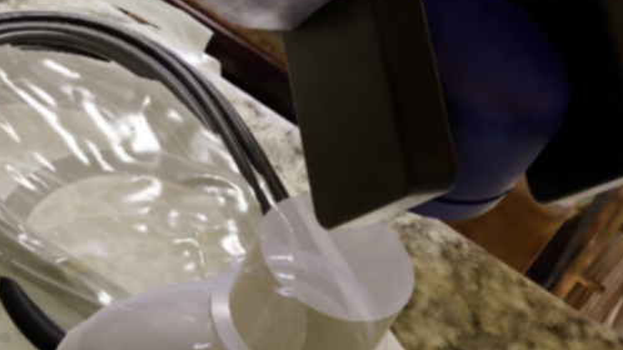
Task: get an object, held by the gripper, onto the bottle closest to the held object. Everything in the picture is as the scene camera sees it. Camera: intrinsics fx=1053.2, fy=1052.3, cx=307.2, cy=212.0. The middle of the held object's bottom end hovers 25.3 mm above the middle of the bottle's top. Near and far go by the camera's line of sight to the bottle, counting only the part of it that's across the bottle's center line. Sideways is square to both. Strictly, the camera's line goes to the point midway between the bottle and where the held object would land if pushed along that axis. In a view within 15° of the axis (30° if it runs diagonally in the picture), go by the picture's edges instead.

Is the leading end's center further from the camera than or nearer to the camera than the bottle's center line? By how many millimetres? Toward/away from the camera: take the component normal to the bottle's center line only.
further, 1.7 mm

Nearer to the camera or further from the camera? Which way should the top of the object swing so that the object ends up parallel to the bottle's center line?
further

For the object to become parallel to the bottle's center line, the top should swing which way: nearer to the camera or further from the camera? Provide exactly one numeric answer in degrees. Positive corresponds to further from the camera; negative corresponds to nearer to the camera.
3

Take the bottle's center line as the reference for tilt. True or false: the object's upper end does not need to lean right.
true

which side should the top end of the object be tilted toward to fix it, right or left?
left

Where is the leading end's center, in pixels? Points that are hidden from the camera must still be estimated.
[412, 135]

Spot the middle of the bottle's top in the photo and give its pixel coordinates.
[338, 254]

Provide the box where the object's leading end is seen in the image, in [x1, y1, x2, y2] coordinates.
[313, 58, 508, 221]

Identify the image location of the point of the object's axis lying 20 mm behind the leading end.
[480, 31]

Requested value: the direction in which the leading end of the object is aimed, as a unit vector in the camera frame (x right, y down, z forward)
[-0.36, 0.62, 0.69]

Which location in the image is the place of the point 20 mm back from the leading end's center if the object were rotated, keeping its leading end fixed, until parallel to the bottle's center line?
[473, 23]

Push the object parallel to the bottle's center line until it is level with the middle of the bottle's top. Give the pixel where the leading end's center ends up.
[349, 251]

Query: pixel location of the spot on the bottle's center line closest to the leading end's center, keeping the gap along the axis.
[401, 137]

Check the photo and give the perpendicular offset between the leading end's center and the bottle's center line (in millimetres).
2.1 mm
